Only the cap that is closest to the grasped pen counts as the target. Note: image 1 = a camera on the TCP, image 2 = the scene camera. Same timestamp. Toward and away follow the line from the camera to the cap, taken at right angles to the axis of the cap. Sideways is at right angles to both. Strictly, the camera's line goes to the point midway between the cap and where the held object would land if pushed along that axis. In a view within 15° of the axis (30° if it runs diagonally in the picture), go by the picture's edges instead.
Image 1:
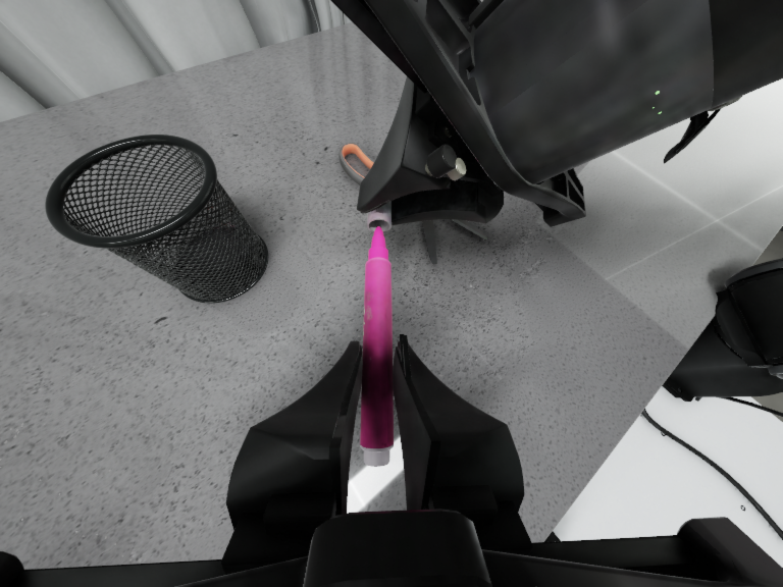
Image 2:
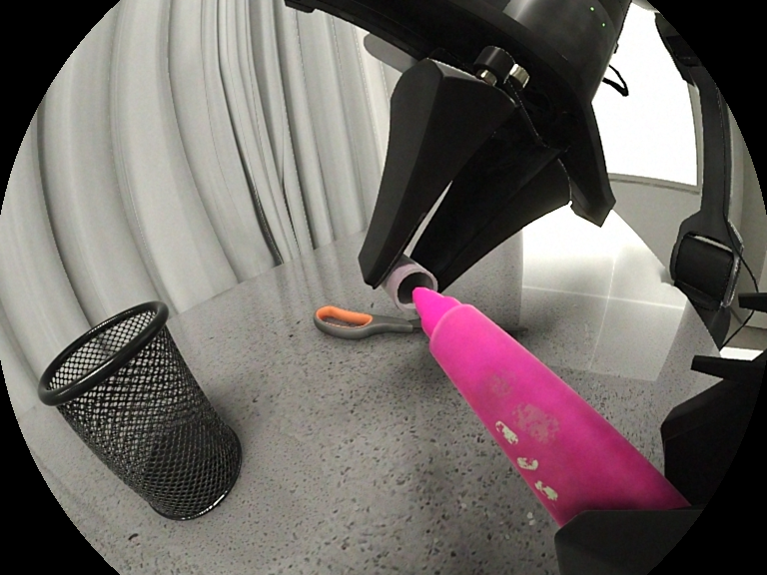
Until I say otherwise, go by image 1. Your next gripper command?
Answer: It's lined up and straight, so push it straight in.
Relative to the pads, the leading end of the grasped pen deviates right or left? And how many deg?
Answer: 0.1° left
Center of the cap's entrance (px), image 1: [379, 226]
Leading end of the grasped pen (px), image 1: [378, 226]
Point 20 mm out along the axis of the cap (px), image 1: [379, 254]
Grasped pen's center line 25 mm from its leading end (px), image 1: [378, 263]
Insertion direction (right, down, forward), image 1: [-0.02, -0.94, 0.35]
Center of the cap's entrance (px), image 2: [415, 290]
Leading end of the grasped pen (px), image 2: [415, 290]
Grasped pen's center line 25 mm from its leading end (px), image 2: [457, 332]
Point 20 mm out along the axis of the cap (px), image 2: [447, 321]
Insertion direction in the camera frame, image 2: [-0.29, -0.38, 0.88]
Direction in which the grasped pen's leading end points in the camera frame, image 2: [-0.29, -0.38, 0.88]
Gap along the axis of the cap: 0.6 mm
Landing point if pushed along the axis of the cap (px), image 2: [415, 290]
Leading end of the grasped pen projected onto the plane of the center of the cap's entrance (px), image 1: [378, 225]
